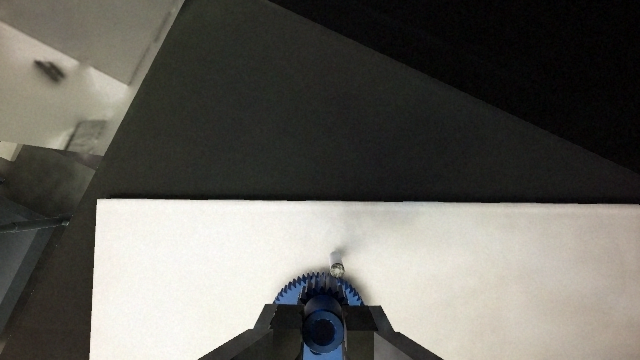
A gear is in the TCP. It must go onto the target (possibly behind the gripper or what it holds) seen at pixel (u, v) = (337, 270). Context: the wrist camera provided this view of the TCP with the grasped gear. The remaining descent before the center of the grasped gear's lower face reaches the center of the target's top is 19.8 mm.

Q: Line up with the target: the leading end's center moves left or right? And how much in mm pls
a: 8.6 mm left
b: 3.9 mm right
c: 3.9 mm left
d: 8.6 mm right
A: d
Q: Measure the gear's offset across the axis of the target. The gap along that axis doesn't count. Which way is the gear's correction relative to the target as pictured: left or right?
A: Right
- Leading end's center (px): (322, 300)
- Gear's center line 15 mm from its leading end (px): (323, 321)
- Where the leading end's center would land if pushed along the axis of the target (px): (322, 280)
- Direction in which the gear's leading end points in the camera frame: [0.01, 0.03, 1.00]
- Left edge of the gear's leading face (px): (298, 302)
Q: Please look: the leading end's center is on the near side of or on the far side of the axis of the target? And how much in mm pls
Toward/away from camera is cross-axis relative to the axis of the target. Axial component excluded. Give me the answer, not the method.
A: 4.5 mm to the far side
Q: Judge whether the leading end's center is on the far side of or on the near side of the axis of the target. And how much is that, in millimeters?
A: 4.5 mm to the far side
